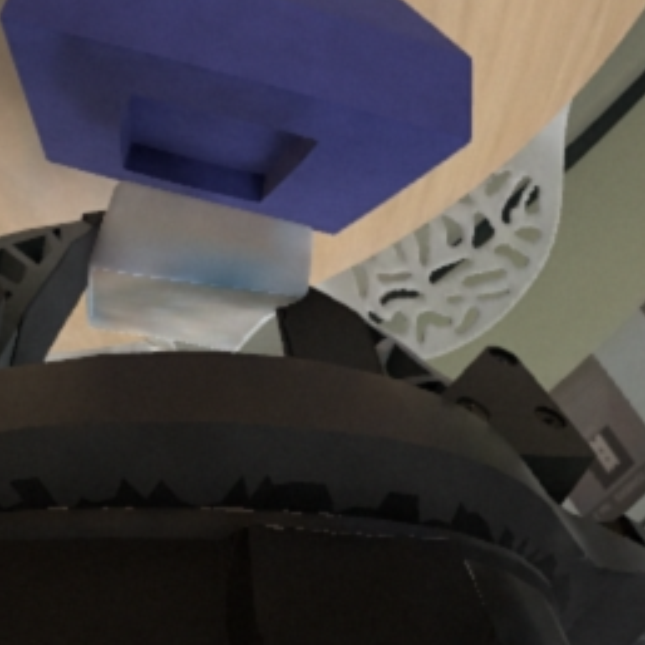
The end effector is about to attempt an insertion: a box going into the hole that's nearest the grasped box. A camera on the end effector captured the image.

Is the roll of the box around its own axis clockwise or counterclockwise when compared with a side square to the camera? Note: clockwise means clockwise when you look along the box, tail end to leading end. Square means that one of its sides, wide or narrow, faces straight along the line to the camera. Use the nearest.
Clockwise
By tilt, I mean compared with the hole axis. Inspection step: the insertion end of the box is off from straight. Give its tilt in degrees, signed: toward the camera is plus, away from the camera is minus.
-13°
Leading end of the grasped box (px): (194, 250)
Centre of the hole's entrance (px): (204, 157)
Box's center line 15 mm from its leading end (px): (184, 297)
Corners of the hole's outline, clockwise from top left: (119, 88), (319, 140), (264, 205), (120, 168)
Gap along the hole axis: 30 mm
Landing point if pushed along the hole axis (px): (217, 157)
